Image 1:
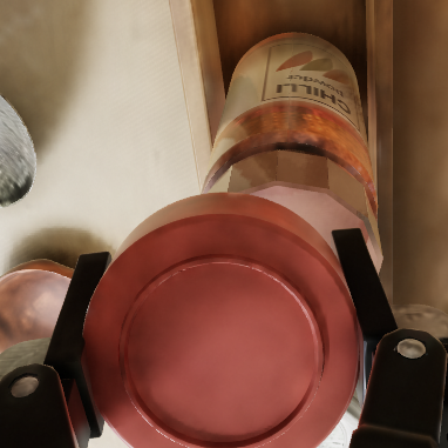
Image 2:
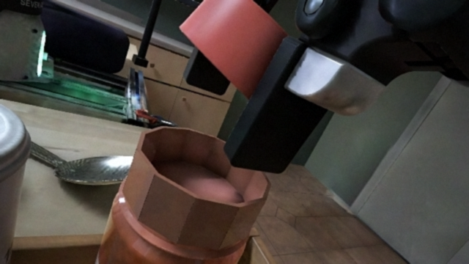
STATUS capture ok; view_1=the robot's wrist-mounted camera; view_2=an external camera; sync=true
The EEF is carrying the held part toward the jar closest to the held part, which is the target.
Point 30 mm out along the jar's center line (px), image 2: (241, 81)
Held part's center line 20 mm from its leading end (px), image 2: (274, 45)
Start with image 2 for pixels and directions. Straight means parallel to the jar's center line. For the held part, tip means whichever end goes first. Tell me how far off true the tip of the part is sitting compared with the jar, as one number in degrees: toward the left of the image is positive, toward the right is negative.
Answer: 21.1°
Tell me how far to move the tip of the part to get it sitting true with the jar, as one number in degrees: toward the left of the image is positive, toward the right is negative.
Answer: -21.1°
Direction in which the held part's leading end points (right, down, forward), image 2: [-0.70, 0.70, 0.16]
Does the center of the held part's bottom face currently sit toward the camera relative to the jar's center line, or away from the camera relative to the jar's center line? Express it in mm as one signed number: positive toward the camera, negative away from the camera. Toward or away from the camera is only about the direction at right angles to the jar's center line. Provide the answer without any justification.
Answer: -13.6
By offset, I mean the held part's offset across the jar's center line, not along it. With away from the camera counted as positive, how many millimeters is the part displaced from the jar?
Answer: 13.6 mm
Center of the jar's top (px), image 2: (208, 159)
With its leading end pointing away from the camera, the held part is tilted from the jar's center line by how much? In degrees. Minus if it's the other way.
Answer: -5.5
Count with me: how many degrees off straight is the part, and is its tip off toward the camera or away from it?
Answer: 5.5 degrees, toward the camera.
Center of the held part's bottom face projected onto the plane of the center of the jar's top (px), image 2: (211, 144)
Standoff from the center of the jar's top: 26.6 mm
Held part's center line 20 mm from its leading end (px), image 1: (221, 354)
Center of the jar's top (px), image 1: (285, 263)
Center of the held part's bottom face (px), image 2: (236, 84)
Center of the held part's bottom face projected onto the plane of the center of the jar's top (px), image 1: (236, 246)
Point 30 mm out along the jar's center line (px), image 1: (281, 346)
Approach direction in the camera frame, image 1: [0.09, -0.49, 0.87]
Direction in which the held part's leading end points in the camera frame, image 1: [0.01, -0.14, 0.99]
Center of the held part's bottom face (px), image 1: (225, 316)
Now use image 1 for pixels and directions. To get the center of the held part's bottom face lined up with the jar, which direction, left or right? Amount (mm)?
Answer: Right, 13.2 mm
